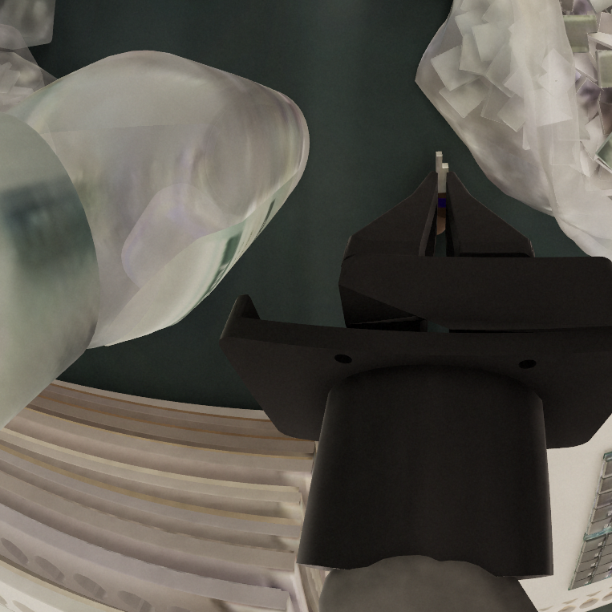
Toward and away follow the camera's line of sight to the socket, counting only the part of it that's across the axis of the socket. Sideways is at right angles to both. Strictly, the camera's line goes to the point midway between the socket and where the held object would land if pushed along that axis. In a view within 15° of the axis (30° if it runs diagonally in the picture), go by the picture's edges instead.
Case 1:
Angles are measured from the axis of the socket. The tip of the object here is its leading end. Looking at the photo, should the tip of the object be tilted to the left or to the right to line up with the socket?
To the left.

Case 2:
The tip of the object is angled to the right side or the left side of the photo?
It is angled to the right side.

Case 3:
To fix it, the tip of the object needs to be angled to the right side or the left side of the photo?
It needs to be angled to the left side.

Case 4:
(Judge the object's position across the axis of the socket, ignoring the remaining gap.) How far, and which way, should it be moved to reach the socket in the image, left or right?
4.0 mm right

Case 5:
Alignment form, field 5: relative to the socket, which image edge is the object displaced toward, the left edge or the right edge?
Left edge

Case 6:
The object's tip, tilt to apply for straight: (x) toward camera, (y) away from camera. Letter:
y

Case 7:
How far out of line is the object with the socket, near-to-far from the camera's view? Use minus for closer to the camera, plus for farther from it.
+1.2 mm

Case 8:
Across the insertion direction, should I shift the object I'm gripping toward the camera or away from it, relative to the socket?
I should shift it toward the camera.
